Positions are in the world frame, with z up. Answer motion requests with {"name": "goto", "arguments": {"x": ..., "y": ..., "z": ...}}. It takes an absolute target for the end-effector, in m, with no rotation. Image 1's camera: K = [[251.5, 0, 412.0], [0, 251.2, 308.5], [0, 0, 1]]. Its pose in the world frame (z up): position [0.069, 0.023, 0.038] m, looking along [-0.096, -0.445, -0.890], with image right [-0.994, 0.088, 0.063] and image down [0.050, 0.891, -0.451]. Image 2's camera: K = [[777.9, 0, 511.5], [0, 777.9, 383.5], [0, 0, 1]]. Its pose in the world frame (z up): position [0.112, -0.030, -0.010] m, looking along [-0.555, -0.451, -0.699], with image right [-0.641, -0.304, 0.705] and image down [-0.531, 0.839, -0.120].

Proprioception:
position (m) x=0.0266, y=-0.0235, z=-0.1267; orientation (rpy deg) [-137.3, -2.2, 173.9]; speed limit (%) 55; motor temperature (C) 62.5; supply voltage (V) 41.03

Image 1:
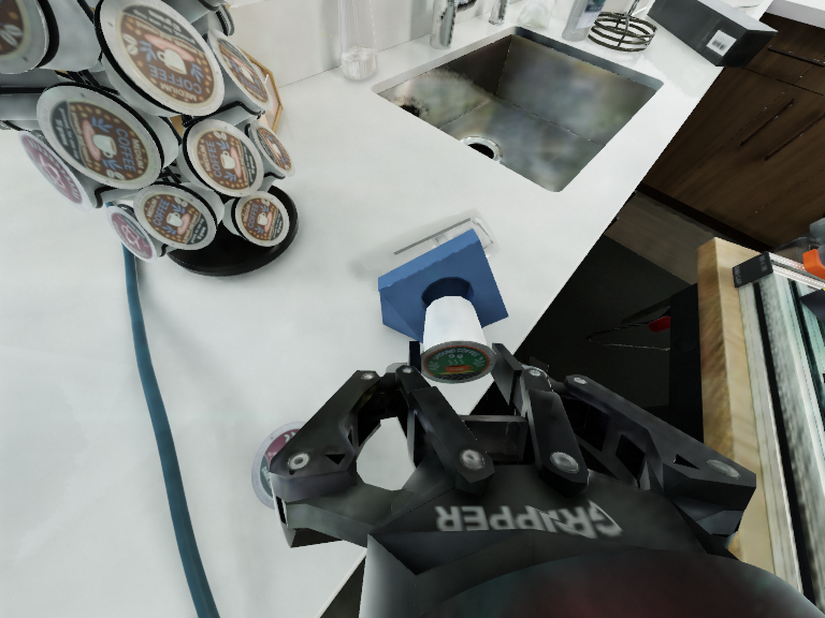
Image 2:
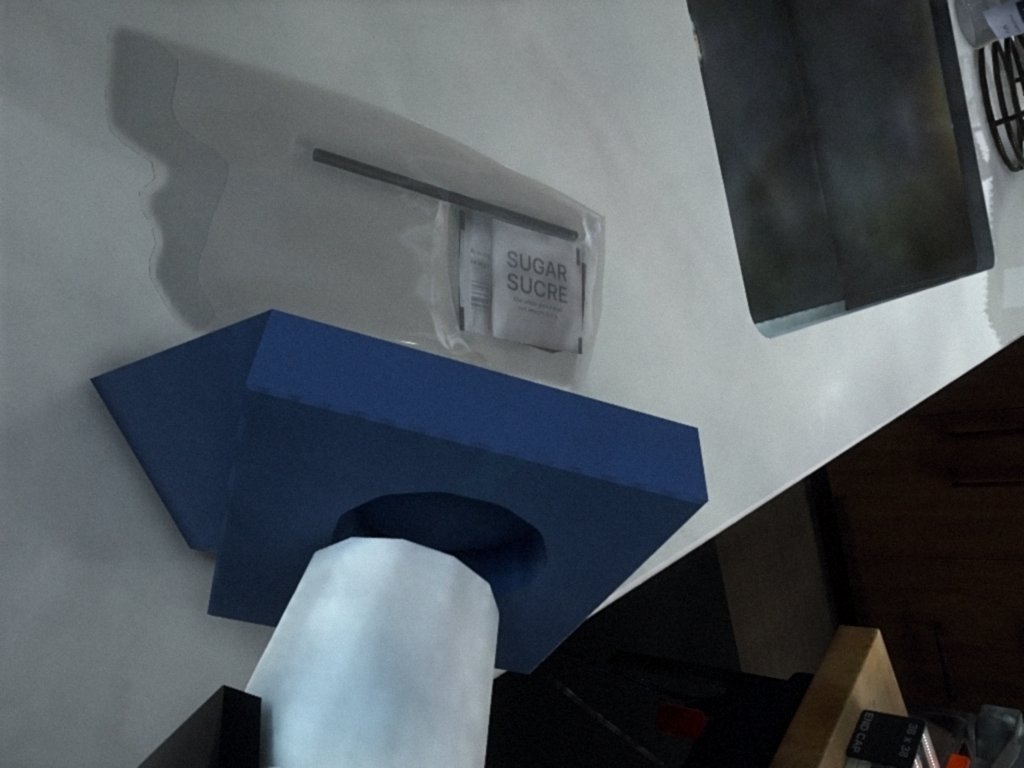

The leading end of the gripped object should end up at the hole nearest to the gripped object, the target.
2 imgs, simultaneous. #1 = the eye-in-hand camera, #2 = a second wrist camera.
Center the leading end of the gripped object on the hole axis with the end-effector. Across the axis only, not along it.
{"name": "goto", "arguments": {"x": 0.0292, "y": -0.0276, "z": -0.1156}}
